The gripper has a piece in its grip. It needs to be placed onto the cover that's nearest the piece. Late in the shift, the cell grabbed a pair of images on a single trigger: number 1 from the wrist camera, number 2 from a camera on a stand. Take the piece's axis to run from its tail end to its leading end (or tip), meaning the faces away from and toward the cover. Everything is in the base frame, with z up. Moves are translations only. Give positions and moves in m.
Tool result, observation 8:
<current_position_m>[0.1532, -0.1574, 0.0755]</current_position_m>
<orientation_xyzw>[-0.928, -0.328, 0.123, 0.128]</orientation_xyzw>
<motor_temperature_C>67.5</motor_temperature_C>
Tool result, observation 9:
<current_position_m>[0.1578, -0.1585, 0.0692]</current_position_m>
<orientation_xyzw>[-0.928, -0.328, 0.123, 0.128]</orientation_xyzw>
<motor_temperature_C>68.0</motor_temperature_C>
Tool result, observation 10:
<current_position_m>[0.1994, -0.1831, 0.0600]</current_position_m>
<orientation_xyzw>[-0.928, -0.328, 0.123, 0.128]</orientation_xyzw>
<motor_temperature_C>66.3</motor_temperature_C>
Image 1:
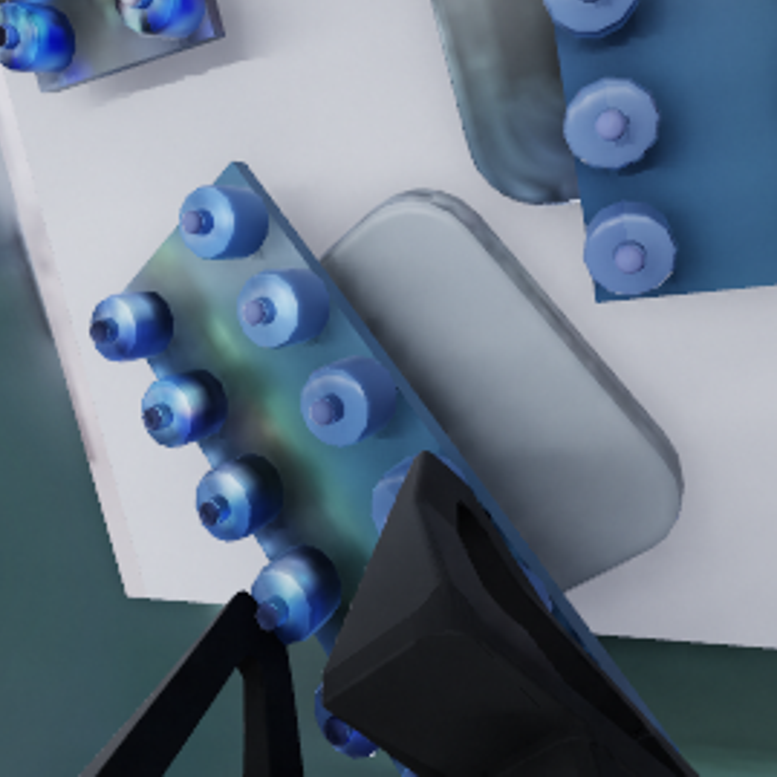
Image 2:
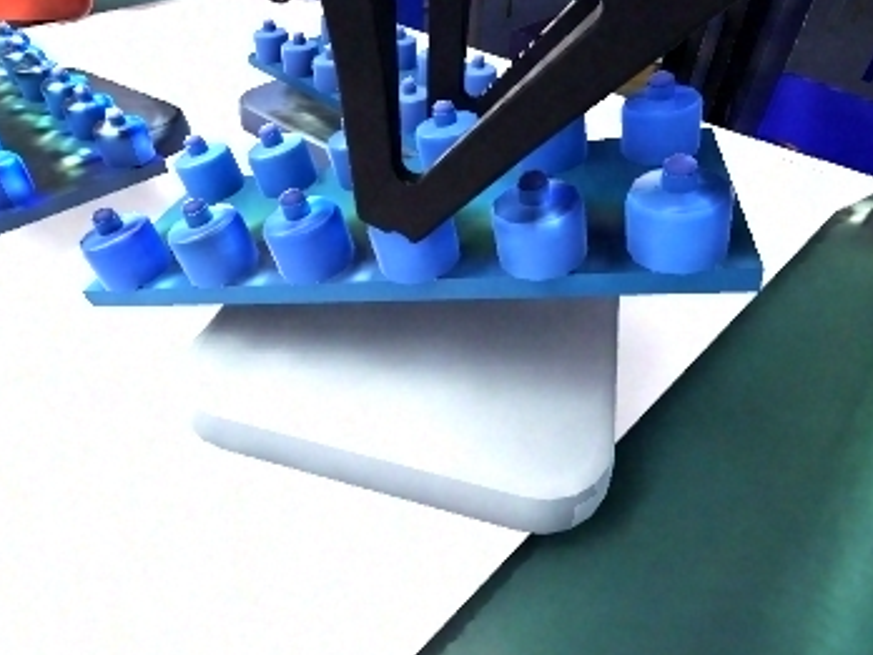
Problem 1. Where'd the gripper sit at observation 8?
[0.1532, -0.1574, 0.0755]
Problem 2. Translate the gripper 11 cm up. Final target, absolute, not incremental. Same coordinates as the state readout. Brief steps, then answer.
Now at [0.1994, -0.1831, 0.0600]
Move by [0.0000, 0.0000, 0.1100]
x: 0.1994 + 0.0000 = 0.1994
y: -0.1831 + 0.0000 = -0.1831
z: 0.0600 + 0.1100 = 0.1700
Answer: [0.1994, -0.1831, 0.1700]
